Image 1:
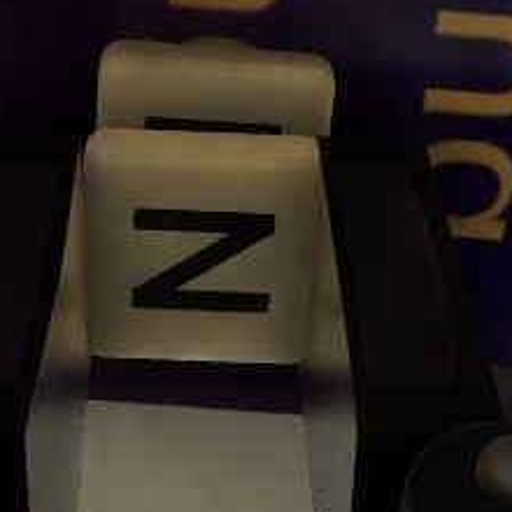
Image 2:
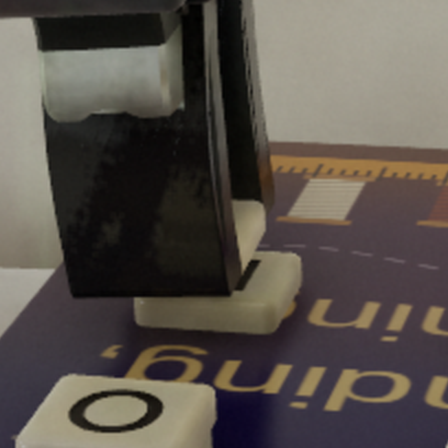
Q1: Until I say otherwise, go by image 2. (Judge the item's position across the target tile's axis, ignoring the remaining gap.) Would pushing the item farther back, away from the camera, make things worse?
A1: Yes
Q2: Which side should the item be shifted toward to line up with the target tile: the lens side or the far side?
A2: the lens side
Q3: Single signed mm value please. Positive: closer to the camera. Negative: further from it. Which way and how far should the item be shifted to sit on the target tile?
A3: 2
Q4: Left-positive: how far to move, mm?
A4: -5 mm
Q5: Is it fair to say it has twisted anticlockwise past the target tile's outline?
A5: Yes
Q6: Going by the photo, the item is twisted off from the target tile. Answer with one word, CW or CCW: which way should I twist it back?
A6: CW
